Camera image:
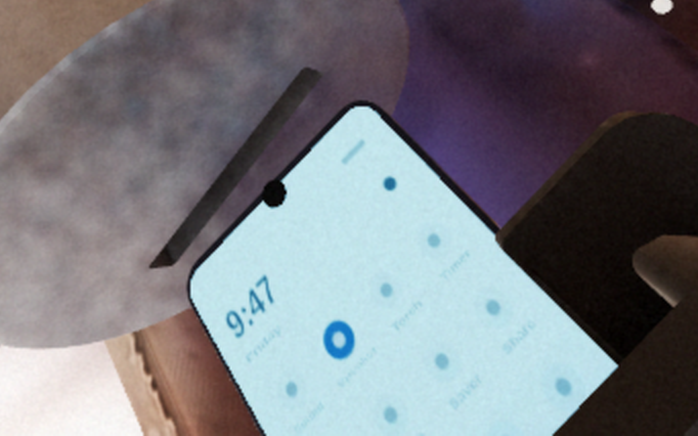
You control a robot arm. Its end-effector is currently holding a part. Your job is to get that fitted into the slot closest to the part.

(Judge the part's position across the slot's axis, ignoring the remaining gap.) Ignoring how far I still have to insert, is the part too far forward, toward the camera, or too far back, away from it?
It's too far back.
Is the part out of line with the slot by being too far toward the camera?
No
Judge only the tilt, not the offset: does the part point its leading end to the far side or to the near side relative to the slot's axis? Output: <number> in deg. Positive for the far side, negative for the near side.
-4
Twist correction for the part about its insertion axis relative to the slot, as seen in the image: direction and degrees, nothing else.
counterclockwise 8°
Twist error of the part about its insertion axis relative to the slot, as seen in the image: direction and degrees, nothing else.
clockwise 8°
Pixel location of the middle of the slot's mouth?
(235, 171)
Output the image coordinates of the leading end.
(274, 185)
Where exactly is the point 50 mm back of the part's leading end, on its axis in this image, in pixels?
(398, 352)
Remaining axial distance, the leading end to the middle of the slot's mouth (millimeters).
9.9 mm
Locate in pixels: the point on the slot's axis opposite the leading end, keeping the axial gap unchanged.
(253, 197)
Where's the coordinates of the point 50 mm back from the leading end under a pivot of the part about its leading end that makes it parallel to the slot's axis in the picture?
(398, 350)
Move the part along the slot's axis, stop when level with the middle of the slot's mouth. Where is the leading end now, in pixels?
(255, 159)
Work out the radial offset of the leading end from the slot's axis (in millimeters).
6.5 mm
